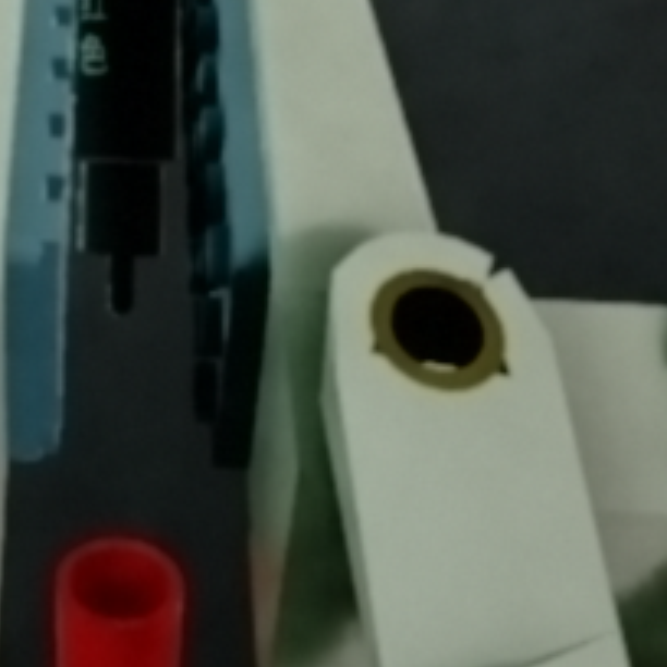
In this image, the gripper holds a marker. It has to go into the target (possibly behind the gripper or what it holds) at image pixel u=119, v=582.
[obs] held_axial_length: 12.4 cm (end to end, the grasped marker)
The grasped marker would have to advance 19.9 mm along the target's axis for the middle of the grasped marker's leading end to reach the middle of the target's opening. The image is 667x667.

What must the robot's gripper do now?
Tilt the marker's rear end 21° towards the camera, pivoting on its leading end. Shift the marker 2.4 mm towards the camera. Then push it straight in.
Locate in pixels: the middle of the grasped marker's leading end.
(119,315)
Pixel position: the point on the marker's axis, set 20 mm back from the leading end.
(124,49)
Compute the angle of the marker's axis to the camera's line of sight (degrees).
83°
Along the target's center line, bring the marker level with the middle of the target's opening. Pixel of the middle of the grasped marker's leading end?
(114,561)
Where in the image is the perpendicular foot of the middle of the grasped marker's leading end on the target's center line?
(124,332)
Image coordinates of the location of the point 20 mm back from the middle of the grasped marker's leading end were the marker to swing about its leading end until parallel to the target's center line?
(124,64)
